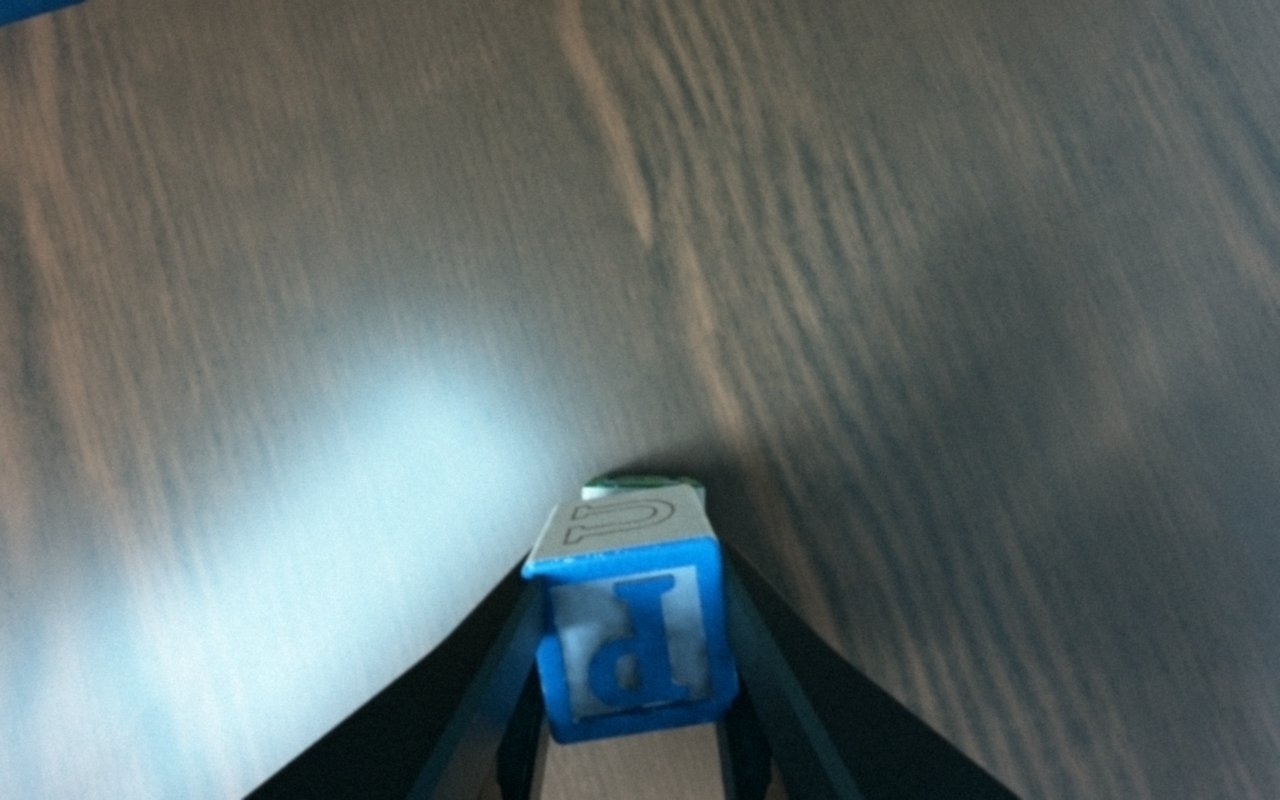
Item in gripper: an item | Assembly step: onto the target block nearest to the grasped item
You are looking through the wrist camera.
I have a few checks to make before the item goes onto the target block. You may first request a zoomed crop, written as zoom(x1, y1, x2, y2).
zoom(450, 410, 720, 680)
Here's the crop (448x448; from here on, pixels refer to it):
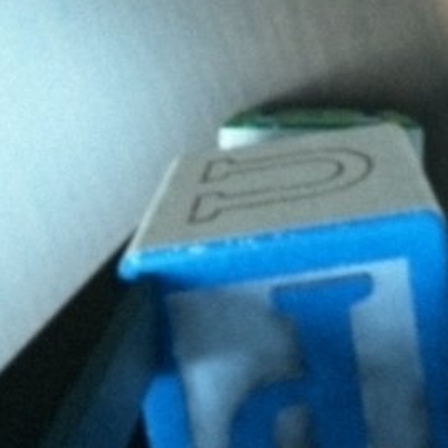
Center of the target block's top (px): (321, 228)
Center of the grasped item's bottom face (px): (303, 247)
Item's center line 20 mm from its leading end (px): (304, 329)
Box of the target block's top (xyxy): [216, 122, 424, 338]
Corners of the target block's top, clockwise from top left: (219, 122), (422, 123), (424, 337), (216, 338)
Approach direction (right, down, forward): [-0.02, 0.10, 1.00]
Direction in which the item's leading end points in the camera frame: [-0.02, -0.09, 1.00]
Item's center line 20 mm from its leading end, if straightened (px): (304, 293)
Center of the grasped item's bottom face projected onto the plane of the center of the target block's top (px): (303, 228)

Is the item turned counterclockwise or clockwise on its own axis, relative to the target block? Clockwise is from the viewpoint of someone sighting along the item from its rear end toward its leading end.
Counterclockwise

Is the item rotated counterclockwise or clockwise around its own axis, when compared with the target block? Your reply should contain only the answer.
Counterclockwise

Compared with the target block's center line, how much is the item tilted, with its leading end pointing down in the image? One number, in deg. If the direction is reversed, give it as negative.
-10.9

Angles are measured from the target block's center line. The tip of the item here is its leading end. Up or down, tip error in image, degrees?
Up 10.9°

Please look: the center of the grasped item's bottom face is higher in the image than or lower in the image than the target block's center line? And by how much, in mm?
0.1 mm higher

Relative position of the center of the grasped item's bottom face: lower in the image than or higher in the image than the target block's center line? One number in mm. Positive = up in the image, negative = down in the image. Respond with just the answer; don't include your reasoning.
0.1
